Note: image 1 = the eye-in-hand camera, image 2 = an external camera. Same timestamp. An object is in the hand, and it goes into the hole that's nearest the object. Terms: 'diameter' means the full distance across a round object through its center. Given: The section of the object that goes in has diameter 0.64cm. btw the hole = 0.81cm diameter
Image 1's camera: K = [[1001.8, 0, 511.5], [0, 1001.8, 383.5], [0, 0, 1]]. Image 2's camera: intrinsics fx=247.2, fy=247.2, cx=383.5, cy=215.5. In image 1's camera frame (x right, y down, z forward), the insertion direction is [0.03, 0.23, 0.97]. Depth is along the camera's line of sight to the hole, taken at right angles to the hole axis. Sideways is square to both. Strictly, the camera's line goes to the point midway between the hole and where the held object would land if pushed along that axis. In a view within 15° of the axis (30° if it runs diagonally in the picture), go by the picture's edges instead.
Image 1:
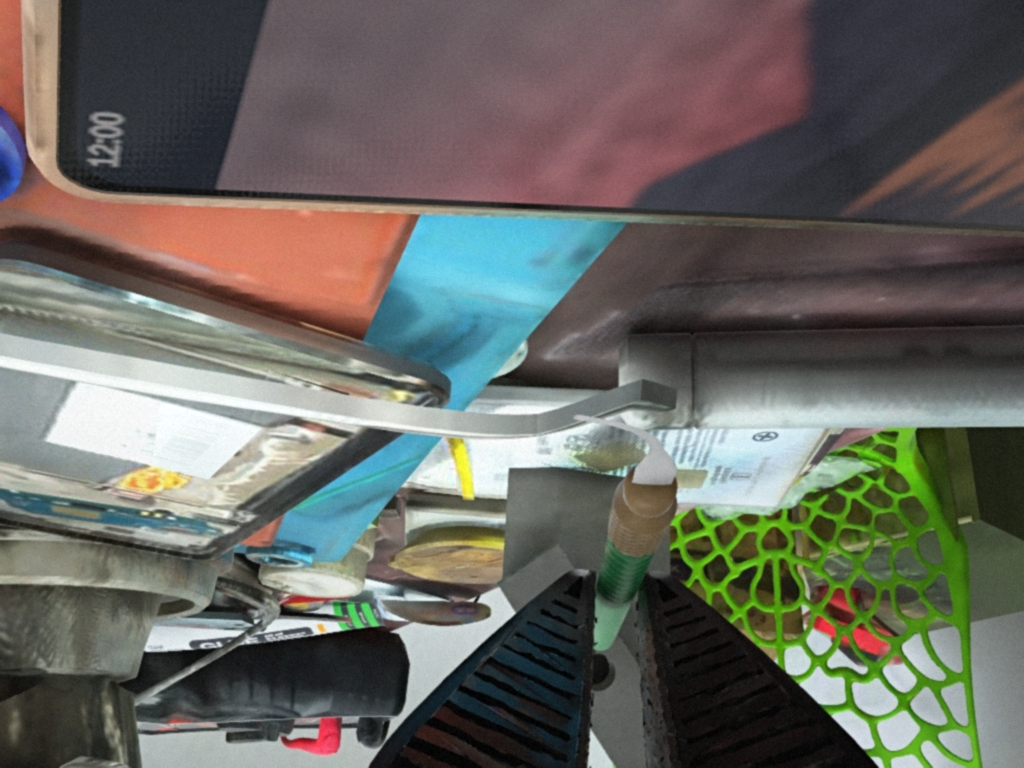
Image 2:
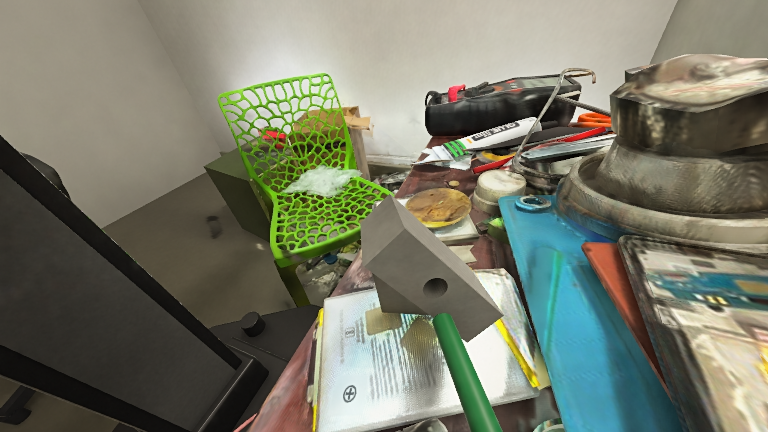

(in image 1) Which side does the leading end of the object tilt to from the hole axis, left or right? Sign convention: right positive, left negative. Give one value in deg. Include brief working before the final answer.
Leading end at [600, 636]
50 mm back along its center line: [610, 603]
If it were straight, that would be at [615, 641]
The difference has a component of 3.7 px left
At about 5.71 px/mm, that's 3.7 / 5.71 = 0.6 mm
Its back end leans asin(0.6 / 50) = 1° that way, so its leading end points right
Answer: 1

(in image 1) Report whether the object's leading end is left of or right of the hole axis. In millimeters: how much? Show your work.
Leading end at [600, 636], hole at [597, 672]
Gap along the axis ≈ 4.9 mm
Pushed straight in, it lands at [599, 636]
Its miss has a component of 2.3 px right
Scale that way ≈ 4.41 px/mm
Offset = 2.3 / 4.41 = 0.5 mm
Answer: right, 0.5 mm

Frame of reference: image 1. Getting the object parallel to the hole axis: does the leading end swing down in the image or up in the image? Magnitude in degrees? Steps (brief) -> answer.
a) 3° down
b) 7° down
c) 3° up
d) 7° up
Leading end at [600, 636]
50 mm back along its center line: [610, 603]
If it were straight, that would be at [615, 641]
The difference has a component of 38.0 px up in the image
At about 5.85 px/mm, that's 38.0 / 5.85 = 6.5 mm
Its back end leans asin(6.5 / 50) = 7° that way, so its leading end points down in the image
Answer: d

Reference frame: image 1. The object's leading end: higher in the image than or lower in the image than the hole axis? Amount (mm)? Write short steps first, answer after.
Leading end at [600, 636], hole at [597, 672]
Gap along the axis ≈ 4.9 mm
Pushed straight in, it lands at [599, 636]
Its miss has a component of 36.3 px up in the image
Scale that way ≈ 4.56 px/mm
Offset = 36.3 / 4.56 = 8.0 mm
Answer: higher, 8.0 mm
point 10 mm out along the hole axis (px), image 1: [599, 674]
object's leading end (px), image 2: [441, 318]
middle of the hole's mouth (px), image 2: [435, 288]
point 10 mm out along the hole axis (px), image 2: [445, 311]
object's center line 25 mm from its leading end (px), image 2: [479, 413]
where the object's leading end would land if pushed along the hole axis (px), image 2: [436, 307]
